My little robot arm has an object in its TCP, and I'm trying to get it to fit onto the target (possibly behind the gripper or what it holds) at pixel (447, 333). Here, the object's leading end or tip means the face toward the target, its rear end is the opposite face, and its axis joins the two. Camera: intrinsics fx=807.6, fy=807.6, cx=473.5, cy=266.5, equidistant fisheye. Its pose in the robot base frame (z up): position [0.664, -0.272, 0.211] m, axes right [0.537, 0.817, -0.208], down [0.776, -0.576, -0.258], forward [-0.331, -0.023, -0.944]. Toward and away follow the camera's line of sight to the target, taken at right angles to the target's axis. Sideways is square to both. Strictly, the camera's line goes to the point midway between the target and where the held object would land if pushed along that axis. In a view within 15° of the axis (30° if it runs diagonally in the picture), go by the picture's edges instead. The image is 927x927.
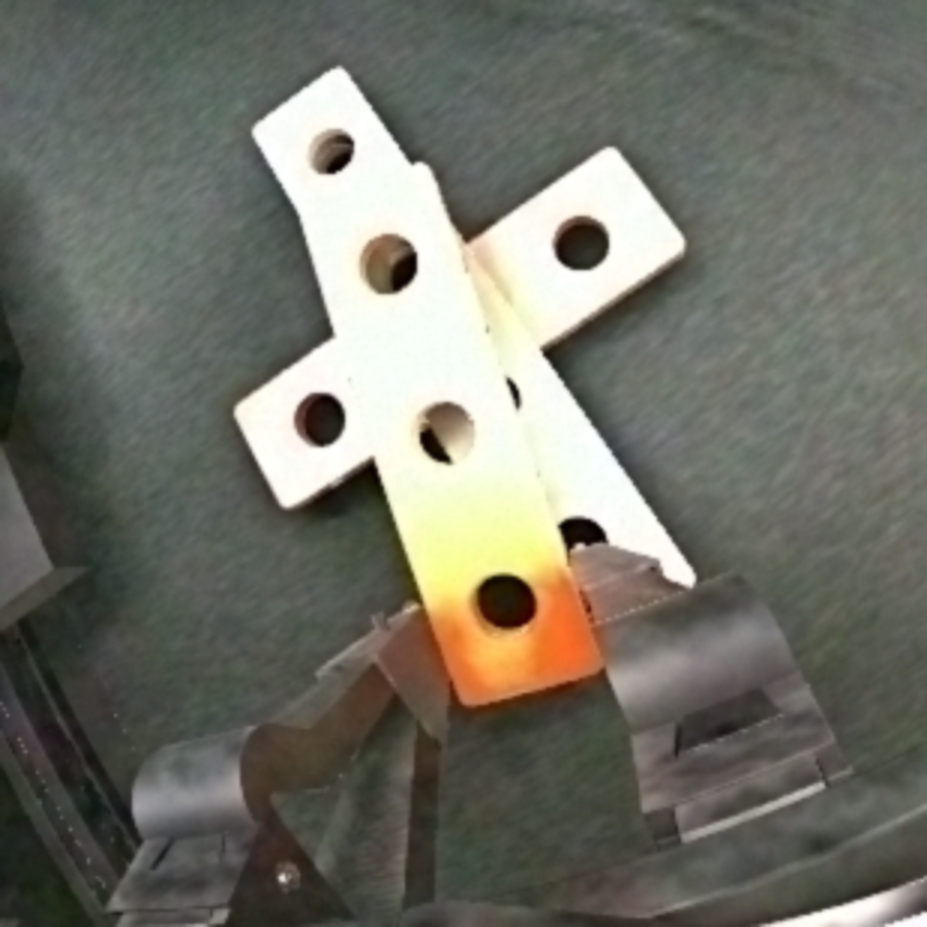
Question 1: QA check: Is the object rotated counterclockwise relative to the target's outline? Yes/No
No
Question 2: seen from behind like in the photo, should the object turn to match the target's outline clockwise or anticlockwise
anticlockwise
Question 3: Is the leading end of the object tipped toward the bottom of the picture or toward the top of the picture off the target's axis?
Up
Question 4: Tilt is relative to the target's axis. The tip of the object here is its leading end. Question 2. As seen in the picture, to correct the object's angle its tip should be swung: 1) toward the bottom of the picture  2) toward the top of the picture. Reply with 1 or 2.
1
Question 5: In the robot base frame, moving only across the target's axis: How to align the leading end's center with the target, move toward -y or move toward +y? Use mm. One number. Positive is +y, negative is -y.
10.3
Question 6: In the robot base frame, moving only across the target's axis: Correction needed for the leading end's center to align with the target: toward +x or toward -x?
-x
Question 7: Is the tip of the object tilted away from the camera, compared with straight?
Yes
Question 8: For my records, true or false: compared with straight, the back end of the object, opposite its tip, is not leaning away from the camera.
True
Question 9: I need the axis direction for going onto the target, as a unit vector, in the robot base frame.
[0.00, 0.00, -1.00]
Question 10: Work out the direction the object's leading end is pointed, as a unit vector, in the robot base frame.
[-0.08, 0.02, -1.00]
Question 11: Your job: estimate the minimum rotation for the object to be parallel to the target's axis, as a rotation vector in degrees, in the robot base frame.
[-1, -5, 0]
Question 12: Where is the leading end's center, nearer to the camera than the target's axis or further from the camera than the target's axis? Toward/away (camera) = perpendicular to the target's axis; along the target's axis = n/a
Nearer
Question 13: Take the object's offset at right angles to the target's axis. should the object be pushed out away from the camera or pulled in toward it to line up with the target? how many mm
pushed out away from the camera, 12.4 mm
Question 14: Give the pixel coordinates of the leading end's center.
[448, 434]
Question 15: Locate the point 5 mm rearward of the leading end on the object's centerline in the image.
[442, 435]
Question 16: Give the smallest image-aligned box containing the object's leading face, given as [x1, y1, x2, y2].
[306, 165, 607, 702]
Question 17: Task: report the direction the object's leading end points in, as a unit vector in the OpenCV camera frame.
[0.18, 0.18, 0.97]
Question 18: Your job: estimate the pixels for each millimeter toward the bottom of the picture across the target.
4.6
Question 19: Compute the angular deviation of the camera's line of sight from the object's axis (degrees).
13°
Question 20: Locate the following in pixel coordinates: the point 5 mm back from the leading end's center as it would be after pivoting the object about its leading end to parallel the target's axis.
[442, 433]
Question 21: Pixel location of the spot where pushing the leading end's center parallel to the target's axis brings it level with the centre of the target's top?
[457, 436]
